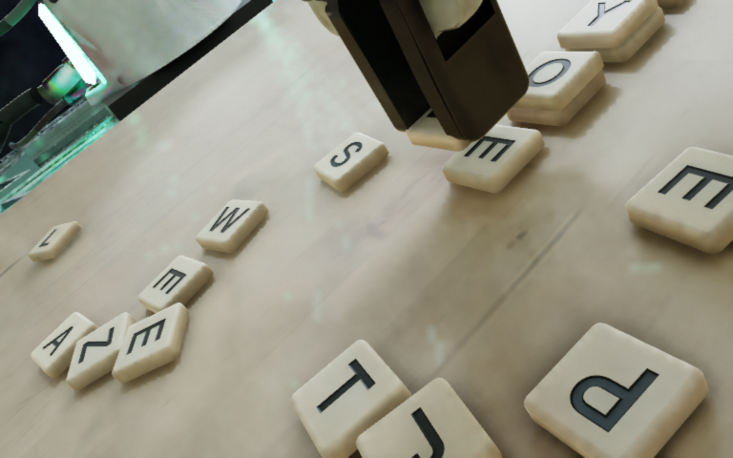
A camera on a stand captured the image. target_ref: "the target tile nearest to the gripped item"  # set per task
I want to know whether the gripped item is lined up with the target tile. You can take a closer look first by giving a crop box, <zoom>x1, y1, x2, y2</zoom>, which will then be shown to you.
<zoom>330, 80, 560, 310</zoom>
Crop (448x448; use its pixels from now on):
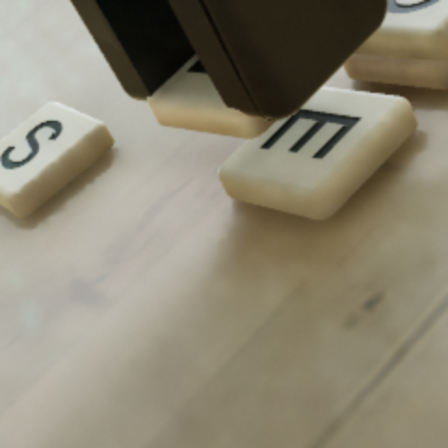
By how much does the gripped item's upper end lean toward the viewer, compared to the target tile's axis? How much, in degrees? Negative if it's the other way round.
-1
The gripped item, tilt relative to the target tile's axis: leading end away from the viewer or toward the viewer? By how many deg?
1° toward
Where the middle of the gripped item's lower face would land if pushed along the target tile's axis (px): (287, 148)
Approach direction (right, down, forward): [0.48, 0.71, 0.52]
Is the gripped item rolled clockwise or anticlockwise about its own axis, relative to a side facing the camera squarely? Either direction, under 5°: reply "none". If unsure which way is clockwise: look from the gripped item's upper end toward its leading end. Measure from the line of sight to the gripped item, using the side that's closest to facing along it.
Anticlockwise
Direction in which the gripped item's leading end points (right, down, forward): [0.48, 0.72, 0.51]
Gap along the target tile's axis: 10 mm
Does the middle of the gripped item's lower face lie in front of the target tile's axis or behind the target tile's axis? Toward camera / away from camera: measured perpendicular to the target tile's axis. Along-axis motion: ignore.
In front
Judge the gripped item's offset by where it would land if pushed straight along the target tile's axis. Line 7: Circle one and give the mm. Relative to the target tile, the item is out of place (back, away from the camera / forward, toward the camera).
Forward, toward the camera, 1 mm
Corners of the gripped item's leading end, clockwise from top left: (154, 125), (251, 33), (360, 39), (256, 142)
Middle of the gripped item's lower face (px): (253, 83)
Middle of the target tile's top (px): (307, 134)
